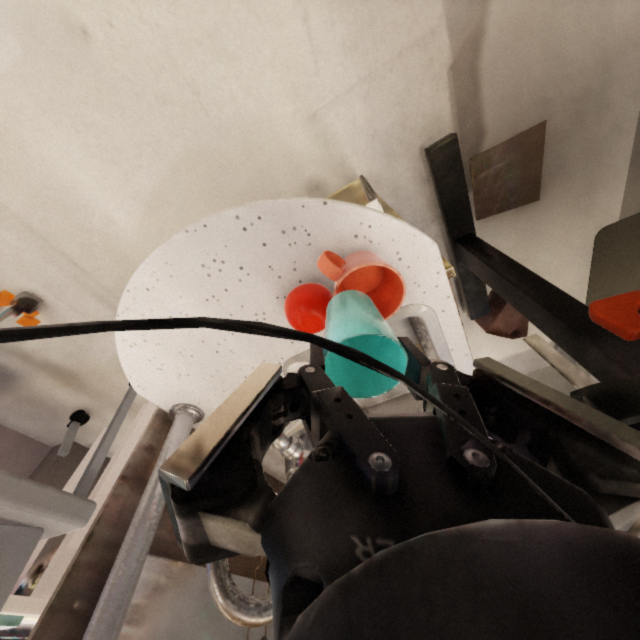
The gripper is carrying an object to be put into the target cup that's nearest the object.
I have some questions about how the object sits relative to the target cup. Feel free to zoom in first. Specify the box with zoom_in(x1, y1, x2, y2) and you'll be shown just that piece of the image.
zoom_in(260, 220, 430, 390)
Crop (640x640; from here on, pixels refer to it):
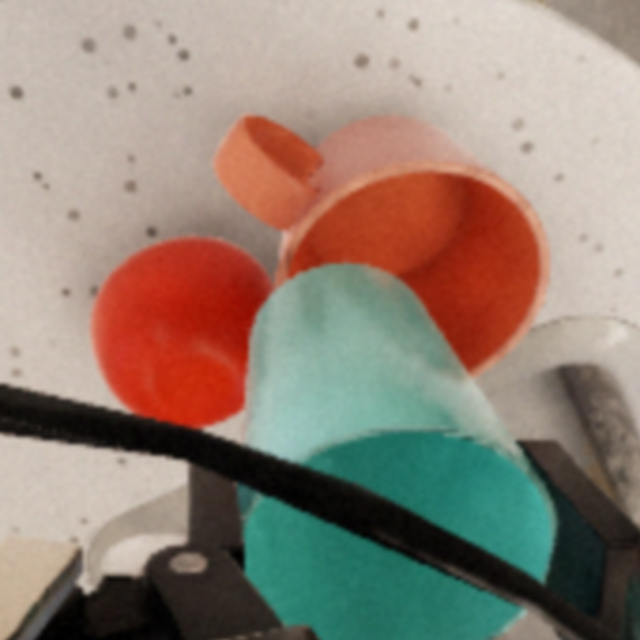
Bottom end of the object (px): [339, 342]
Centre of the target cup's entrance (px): [412, 290]
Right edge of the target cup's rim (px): [540, 253]
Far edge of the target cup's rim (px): [436, 386]
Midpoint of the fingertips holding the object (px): [367, 481]
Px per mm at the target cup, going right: 4.8
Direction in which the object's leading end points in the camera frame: [-0.02, -0.53, 0.85]
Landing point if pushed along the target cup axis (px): [332, 312]
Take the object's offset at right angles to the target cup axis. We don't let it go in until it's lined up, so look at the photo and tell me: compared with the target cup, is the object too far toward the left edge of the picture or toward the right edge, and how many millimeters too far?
Toward the left edge, 17.3 mm
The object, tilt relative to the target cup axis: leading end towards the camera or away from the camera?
Away
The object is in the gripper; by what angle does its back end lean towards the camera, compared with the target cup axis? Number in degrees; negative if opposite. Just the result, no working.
5
